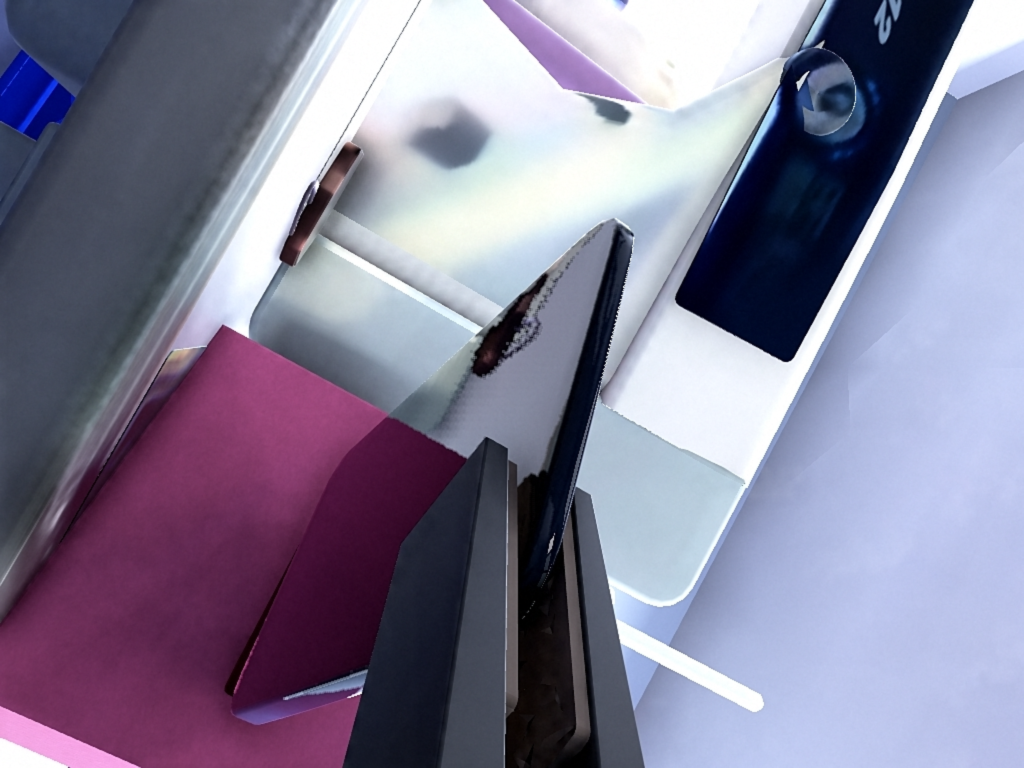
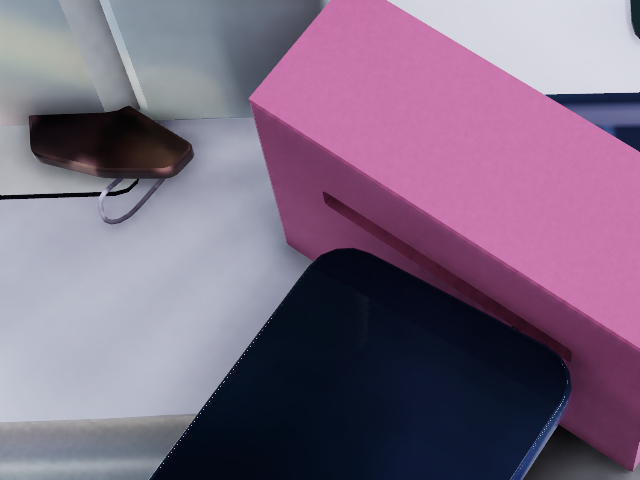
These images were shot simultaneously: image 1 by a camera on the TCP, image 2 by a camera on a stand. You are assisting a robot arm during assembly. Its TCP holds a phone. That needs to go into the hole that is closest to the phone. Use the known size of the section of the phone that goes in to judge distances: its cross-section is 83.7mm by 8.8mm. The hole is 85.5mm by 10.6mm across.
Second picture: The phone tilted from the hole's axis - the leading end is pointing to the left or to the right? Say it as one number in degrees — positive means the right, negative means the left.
-2.1

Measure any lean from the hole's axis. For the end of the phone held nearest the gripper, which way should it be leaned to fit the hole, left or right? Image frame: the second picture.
left

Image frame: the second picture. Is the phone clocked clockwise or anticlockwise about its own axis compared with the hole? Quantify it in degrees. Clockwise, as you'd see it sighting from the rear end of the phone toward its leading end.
anticlockwise, 3.8°

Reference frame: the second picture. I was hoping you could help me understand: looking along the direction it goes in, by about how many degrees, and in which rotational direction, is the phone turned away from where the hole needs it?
3.8° counterclockwise

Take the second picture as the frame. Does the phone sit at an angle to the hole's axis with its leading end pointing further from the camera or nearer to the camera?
further

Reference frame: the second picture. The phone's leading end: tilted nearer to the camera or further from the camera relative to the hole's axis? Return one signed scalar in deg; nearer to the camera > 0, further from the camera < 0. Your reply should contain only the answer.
-7.1
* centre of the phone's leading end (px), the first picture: (296, 583)
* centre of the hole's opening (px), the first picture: (306, 567)
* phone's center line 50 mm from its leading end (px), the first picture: (355, 541)
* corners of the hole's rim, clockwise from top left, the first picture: (347, 452), (374, 467), (256, 707), (221, 691)
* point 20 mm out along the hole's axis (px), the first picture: (323, 544)
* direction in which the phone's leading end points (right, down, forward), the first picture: [-0.50, 0.40, 0.77]
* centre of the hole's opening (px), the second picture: (444, 274)
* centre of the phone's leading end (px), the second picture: (457, 303)
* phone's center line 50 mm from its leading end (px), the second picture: (360, 442)
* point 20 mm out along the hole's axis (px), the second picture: (402, 329)
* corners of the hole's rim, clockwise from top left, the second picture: (321, 188), (572, 350), (570, 363), (325, 204)
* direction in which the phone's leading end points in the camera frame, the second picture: [0.55, -0.74, 0.39]
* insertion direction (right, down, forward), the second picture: [0.60, -0.75, 0.27]
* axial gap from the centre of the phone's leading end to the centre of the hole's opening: 5 mm
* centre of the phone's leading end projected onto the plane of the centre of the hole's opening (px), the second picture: (467, 290)
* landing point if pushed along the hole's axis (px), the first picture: (292, 588)

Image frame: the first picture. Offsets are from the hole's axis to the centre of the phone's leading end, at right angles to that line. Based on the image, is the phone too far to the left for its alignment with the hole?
Yes

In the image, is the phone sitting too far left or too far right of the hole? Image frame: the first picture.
Left

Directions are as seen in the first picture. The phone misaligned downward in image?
Yes

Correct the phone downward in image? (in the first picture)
No
